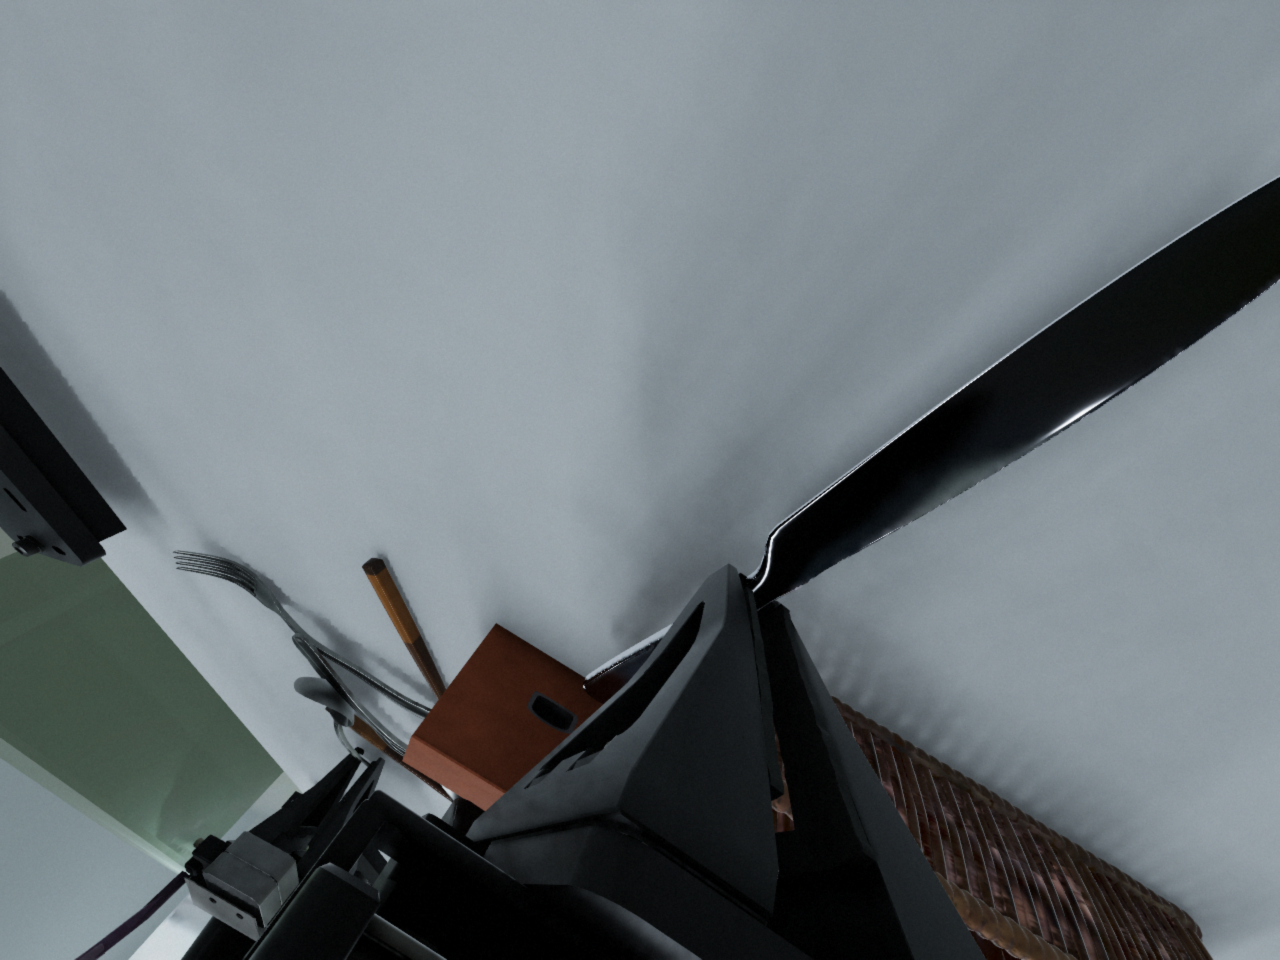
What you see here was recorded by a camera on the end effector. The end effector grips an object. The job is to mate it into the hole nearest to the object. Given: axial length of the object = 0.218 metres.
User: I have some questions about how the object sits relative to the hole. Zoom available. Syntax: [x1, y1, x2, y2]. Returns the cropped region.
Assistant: [530, 630, 690, 790]
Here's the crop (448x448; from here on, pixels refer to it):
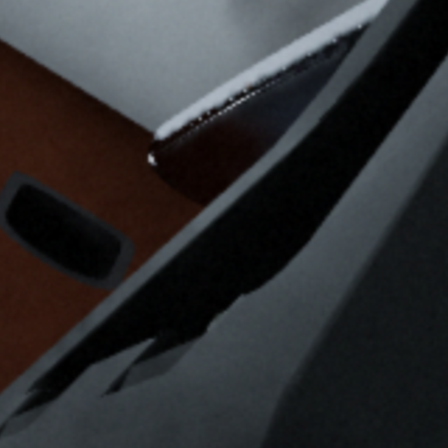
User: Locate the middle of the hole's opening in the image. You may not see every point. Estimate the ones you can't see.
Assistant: (62, 233)
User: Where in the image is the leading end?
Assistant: (178, 182)
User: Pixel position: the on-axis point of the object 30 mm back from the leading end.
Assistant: (275, 118)
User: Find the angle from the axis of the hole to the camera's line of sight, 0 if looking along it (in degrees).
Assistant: 26°
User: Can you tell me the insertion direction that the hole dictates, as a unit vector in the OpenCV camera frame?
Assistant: [-0.44, 0.69, 0.57]
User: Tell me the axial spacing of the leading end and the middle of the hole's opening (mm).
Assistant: 30.1 mm
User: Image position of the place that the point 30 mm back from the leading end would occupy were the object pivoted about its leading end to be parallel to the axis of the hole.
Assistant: (259, 94)
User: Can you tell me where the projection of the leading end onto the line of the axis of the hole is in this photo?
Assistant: (125, 158)
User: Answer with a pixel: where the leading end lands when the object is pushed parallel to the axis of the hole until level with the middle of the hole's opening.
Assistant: (110, 255)
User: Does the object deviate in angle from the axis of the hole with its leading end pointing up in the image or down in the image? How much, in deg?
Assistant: up, 5°
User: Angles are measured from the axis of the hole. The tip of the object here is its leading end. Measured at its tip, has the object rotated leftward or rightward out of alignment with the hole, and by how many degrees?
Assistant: Leftward, 5°
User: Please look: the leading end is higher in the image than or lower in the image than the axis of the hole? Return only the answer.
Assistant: lower
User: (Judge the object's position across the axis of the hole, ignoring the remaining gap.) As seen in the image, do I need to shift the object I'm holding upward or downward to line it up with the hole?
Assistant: upward
